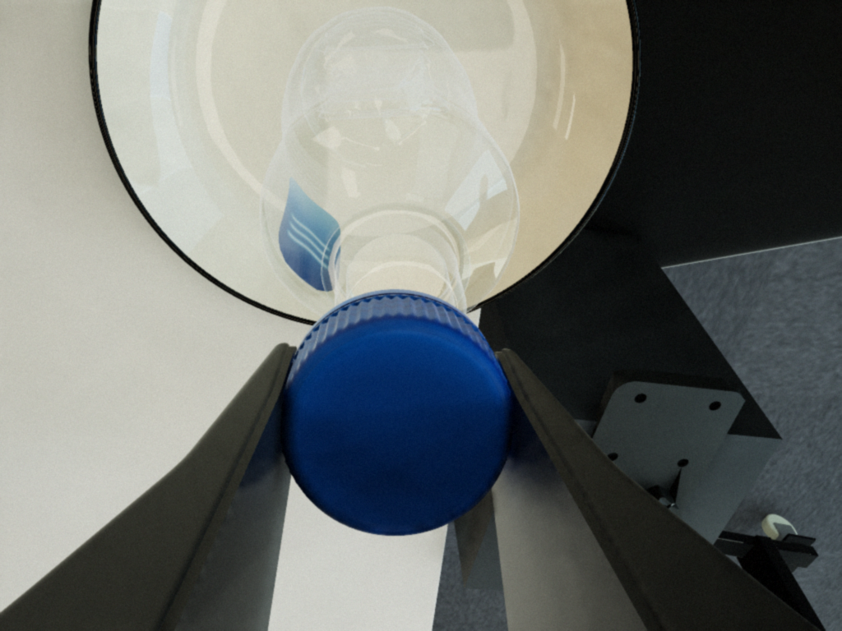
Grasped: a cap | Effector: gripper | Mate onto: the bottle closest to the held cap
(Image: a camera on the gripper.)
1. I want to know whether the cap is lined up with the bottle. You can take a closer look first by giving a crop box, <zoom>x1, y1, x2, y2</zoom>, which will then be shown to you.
<zoom>90, 20, 600, 530</zoom>
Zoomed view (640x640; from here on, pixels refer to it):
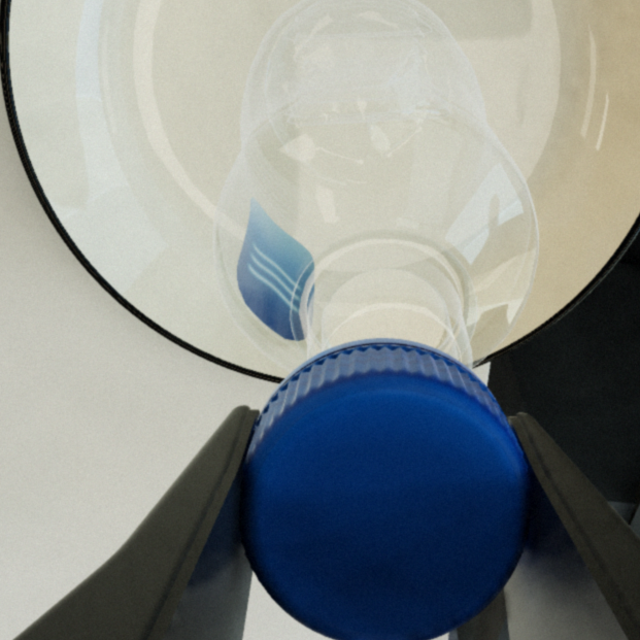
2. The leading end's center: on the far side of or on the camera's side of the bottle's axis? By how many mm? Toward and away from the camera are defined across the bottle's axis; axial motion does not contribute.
Camera's side, 9.9 mm
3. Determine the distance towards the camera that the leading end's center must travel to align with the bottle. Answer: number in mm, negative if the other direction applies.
-9.9
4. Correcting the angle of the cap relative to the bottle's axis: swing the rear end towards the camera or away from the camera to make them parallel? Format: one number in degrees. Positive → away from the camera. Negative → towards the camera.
21
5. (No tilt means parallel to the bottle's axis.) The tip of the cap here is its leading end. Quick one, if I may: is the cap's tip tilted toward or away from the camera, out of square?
Away
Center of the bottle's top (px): (390, 369)
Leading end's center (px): (382, 466)
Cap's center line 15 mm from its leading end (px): (386, 514)
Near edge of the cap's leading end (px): (368, 337)
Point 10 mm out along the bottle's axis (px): (394, 406)
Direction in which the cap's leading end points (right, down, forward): [-0.07, -0.24, 0.97]
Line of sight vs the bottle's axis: 35°
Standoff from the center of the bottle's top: 34.9 mm
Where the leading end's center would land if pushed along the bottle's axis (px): (369, 317)
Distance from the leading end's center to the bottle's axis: 10.2 mm
